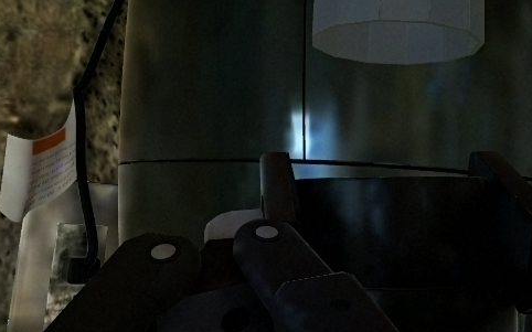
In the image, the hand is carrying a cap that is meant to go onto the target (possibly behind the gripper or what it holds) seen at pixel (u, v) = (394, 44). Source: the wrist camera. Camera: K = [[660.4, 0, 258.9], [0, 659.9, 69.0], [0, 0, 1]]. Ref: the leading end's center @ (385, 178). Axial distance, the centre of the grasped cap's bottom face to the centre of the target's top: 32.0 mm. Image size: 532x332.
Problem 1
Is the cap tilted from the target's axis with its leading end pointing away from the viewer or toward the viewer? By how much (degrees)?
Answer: 1° toward

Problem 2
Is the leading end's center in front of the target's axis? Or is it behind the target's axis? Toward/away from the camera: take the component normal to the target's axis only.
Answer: Behind
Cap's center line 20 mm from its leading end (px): (389, 265)
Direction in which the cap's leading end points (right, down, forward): [-0.02, -0.98, 0.21]
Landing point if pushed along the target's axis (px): (389, 49)
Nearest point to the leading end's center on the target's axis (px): (390, 177)
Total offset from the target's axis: 4.4 mm
